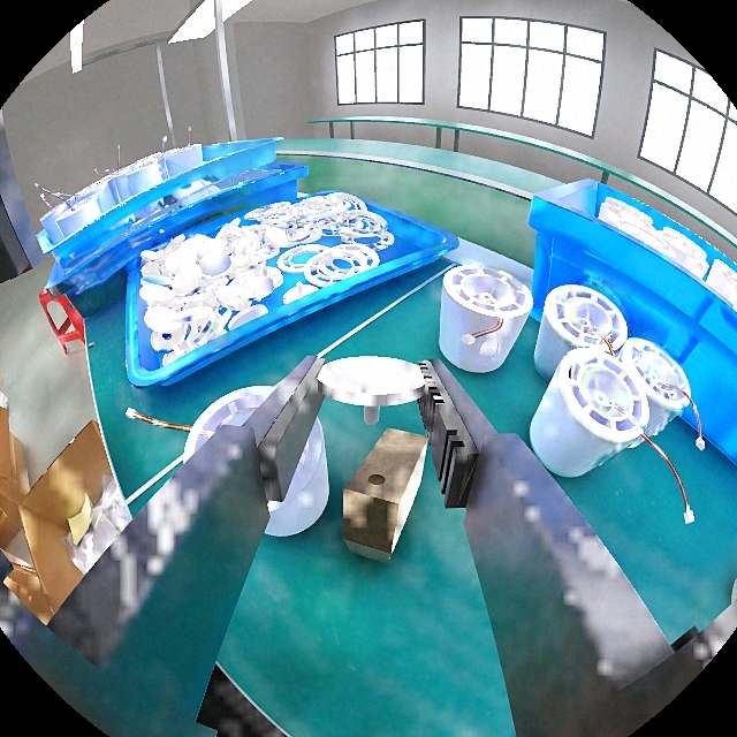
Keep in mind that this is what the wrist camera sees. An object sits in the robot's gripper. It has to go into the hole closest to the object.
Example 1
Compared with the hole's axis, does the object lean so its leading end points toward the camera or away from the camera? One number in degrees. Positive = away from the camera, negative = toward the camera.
-1
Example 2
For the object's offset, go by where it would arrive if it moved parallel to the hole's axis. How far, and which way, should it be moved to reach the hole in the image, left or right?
3 mm right
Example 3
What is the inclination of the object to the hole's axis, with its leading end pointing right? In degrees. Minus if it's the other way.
+2
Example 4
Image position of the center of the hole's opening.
[376, 479]
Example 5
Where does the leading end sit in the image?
[371, 422]
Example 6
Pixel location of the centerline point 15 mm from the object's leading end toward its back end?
[372, 376]
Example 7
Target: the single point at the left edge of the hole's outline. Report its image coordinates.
[368, 478]
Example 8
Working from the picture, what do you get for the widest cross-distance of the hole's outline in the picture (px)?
17 px
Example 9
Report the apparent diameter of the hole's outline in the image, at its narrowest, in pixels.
11 px
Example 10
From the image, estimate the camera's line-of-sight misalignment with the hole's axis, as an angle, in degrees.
51 degrees
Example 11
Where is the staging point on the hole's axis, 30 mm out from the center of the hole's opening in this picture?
[383, 399]
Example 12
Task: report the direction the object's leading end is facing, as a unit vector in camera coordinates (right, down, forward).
[-0.02, 0.95, 0.30]
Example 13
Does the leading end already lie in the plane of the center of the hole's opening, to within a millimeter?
no
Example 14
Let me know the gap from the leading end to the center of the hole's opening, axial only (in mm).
22 mm
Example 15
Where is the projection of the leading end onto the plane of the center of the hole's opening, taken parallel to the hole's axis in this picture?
[367, 479]
